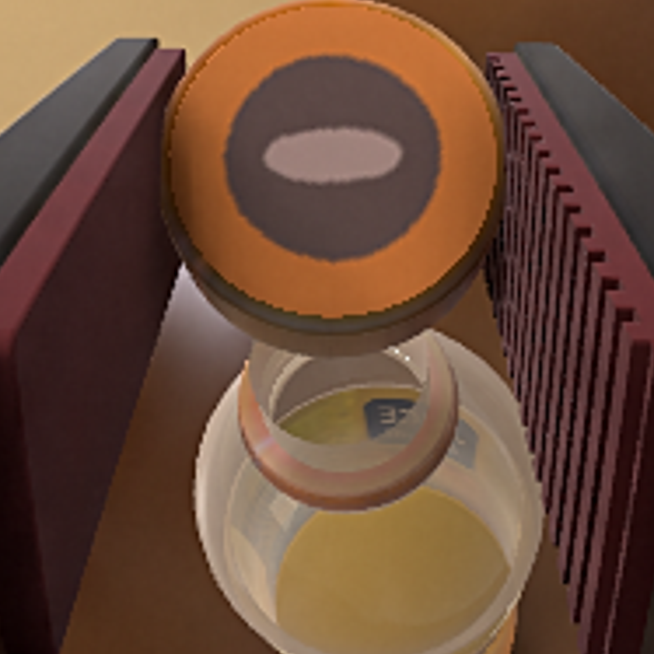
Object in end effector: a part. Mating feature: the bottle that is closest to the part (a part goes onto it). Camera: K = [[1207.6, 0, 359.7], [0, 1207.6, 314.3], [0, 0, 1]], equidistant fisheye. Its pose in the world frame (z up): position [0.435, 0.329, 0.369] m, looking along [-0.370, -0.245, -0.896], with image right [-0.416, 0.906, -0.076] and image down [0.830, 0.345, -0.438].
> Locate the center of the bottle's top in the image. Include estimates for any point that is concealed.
(345, 390)

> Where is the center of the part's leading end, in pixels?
(333, 196)

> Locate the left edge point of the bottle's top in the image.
(238, 412)

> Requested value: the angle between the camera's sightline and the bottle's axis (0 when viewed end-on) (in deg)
23

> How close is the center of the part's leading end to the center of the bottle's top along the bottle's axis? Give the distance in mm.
68 mm

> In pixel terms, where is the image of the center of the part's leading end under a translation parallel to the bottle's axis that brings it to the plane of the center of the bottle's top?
(376, 434)

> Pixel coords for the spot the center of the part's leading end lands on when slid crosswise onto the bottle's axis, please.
(287, 138)

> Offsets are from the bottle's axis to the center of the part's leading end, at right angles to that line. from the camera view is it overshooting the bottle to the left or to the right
to the right

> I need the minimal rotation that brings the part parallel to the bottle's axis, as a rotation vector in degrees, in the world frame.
[11, -12, 0]

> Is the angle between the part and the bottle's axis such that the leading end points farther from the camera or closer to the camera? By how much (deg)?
17° farther

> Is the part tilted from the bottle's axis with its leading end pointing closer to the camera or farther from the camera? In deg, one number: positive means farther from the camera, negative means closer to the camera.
17

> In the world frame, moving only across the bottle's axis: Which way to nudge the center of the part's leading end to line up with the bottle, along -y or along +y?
-y

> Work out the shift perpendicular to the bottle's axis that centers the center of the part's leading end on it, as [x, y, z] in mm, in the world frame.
[-4.6, -7.4, 0.0]

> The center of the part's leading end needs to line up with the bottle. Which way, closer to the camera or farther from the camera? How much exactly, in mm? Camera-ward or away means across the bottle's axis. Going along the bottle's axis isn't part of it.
8 mm farther

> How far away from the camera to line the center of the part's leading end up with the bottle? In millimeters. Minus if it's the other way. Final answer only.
8
